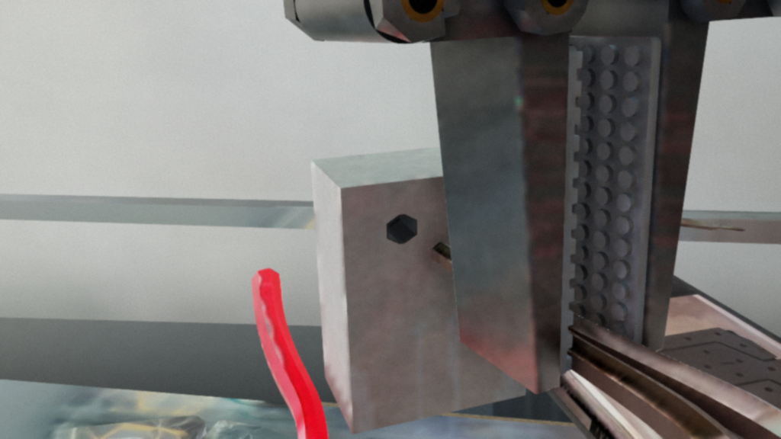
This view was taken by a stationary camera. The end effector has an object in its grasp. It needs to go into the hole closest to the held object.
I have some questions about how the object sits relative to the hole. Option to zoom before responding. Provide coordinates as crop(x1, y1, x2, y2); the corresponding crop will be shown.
crop(350, 150, 520, 320)
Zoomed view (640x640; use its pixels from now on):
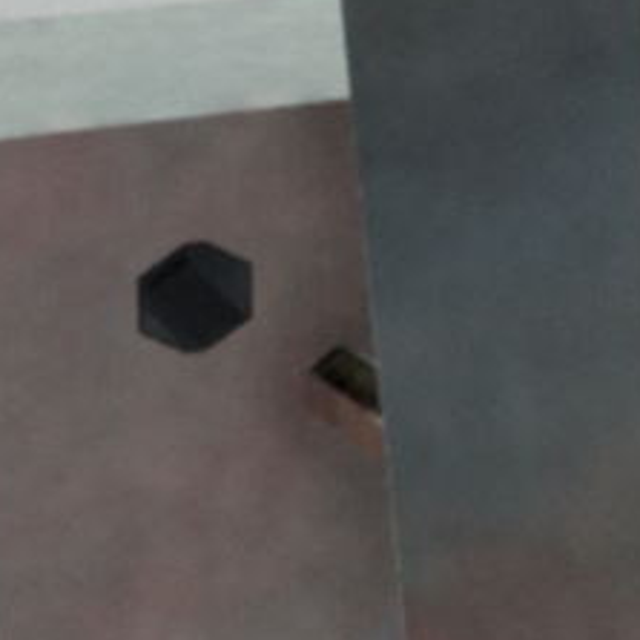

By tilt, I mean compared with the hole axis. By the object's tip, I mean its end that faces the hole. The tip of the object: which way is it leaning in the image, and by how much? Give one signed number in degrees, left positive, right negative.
7°

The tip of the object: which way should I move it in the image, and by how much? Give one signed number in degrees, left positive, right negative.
-7°

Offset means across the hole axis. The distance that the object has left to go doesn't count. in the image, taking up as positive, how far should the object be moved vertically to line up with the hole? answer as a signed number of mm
+6.3 mm

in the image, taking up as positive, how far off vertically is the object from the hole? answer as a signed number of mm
-6.3 mm
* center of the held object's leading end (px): (339, 383)
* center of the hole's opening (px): (195, 297)
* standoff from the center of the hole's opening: 1.5 mm
